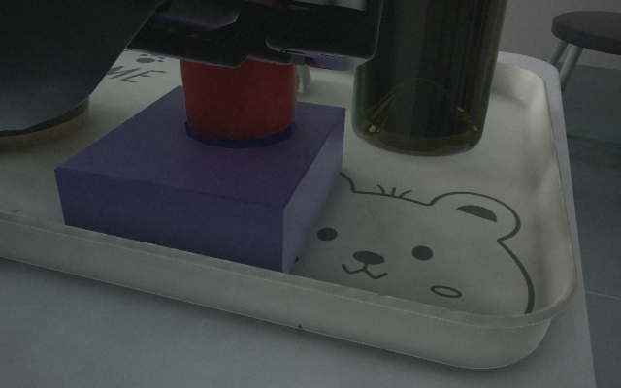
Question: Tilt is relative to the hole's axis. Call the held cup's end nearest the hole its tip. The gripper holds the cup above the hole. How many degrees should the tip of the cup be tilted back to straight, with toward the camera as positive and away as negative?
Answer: +2.2°
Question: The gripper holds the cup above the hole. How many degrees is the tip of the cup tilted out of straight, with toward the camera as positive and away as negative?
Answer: -2.2°
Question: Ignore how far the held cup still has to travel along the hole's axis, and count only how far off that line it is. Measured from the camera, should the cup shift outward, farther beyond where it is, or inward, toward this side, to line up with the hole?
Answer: Inward
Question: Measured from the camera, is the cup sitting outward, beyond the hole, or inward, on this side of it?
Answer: Outward
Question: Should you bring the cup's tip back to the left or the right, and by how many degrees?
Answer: The left, 2.2°
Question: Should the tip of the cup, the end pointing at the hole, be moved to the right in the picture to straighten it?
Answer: No
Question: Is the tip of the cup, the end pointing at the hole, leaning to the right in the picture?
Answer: Yes
